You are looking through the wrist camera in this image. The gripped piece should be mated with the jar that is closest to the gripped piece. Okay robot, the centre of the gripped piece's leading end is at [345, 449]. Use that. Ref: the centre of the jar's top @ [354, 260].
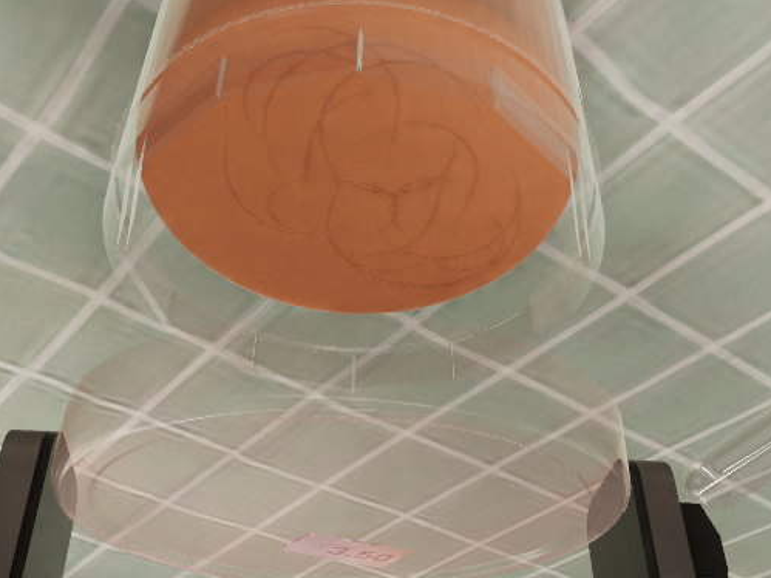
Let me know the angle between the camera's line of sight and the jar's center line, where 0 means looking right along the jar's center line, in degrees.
48°
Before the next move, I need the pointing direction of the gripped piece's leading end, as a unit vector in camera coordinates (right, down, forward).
[0.00, -0.85, 0.53]
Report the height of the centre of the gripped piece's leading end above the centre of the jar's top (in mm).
26.3 mm
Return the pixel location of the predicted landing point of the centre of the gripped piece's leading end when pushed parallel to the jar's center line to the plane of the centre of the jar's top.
[350, 313]
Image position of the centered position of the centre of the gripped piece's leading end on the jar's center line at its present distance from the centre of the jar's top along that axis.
[349, 400]
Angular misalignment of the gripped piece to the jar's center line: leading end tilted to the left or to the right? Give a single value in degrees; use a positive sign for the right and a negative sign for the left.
0
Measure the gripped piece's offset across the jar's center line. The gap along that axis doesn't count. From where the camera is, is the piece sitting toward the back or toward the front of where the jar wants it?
back
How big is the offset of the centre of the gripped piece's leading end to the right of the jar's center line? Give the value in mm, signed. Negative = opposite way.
-0.4
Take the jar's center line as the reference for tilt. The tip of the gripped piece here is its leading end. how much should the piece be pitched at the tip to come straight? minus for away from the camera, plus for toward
-8°
